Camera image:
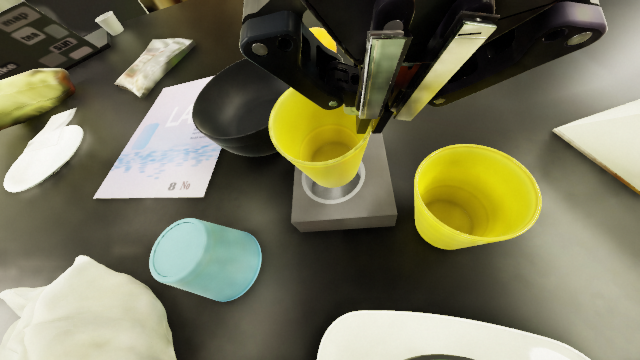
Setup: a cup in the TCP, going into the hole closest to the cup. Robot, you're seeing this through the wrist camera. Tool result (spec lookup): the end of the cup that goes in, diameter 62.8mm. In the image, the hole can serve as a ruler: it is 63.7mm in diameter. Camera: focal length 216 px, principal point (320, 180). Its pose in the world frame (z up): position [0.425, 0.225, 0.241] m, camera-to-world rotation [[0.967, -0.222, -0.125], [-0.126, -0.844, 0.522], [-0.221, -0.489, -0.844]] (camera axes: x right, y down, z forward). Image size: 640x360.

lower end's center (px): (333, 164)
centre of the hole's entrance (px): (332, 174)
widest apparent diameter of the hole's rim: 57 px
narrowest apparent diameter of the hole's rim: 47 px
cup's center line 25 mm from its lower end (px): (330, 153)
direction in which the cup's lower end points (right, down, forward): [0.18, 0.35, 0.92]
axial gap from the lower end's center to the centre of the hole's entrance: 14.1 mm
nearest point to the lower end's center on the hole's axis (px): (330, 167)
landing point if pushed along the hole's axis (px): (335, 170)

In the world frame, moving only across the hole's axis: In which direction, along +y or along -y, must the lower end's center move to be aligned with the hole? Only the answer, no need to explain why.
-y

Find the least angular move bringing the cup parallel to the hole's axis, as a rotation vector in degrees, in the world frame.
[-9, -1, 0]

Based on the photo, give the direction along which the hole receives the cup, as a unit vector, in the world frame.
[0.00, 0.00, -1.00]

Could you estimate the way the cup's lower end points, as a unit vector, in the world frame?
[-0.02, 0.16, -0.99]

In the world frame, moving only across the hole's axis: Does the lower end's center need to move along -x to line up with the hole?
yes

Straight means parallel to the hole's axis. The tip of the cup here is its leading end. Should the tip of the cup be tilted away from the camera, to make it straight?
No

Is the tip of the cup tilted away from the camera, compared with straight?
Yes

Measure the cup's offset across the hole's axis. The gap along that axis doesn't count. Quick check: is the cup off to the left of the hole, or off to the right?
It's off to the right.

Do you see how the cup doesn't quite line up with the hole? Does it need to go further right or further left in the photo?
It needs to go further left.
